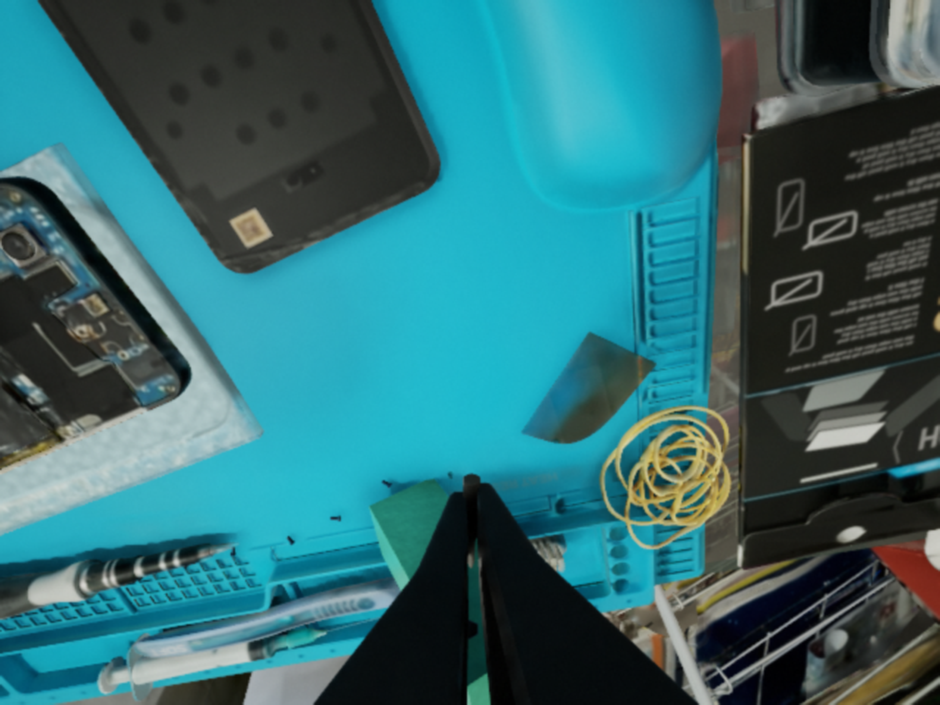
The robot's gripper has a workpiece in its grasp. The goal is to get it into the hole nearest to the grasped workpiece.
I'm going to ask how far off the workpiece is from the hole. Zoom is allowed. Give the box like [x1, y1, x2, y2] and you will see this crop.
[360, 365, 700, 705]
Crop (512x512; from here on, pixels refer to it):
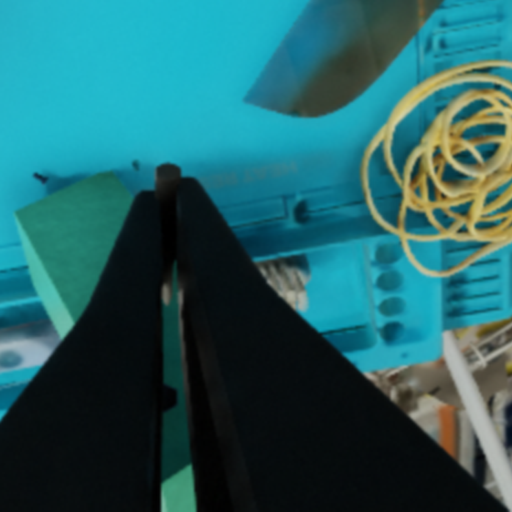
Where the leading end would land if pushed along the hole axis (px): (187, 428)

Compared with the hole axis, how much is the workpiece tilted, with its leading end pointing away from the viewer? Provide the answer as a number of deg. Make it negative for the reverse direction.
1

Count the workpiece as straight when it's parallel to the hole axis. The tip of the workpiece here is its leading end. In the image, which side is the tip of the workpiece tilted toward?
Left

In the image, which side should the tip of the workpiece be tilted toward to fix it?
Right
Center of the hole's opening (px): (164, 398)
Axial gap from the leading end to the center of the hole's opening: 32.9 mm
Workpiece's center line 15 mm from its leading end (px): (167, 234)

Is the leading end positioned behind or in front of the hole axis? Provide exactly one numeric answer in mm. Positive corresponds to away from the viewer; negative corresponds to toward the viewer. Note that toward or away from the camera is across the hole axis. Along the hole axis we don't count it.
-6.8
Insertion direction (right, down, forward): [0.12, 0.89, 0.44]
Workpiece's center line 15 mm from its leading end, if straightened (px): (155, 234)
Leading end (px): (167, 303)
